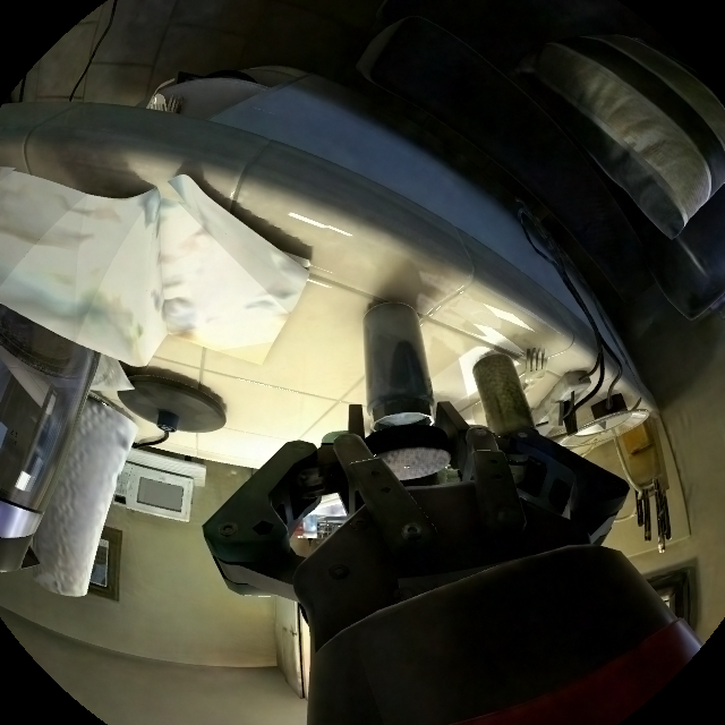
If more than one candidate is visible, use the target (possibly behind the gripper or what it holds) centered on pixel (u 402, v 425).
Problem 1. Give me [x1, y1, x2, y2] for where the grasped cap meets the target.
[290, 330, 480, 520]
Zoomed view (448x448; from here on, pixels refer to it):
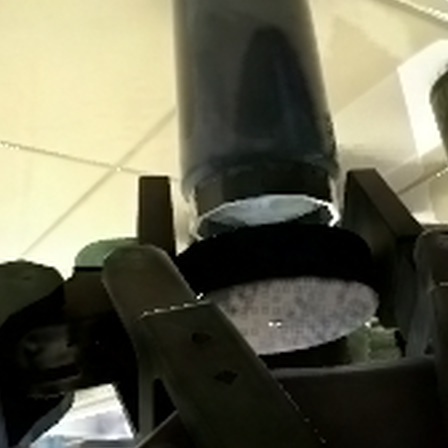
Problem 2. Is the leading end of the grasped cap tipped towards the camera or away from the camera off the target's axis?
Away
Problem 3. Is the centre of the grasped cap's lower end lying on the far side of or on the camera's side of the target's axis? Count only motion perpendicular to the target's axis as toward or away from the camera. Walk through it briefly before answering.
Leading end at (269, 269), target at (265, 225)
Gap along the axis ≈ 19.7 mm
Pushed straight on, it lands at (260, 187)
Its miss has a component of 38.7 px towards the camera
Scale that way ≈ 1.59 px/mm
Offset = 38.7 / 1.59 = 24.3 mm
So: Camera's side
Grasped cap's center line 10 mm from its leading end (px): (274, 312)
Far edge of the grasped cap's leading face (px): (273, 306)
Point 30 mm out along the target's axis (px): (276, 339)
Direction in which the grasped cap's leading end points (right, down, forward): [-0.03, -0.77, 0.64]
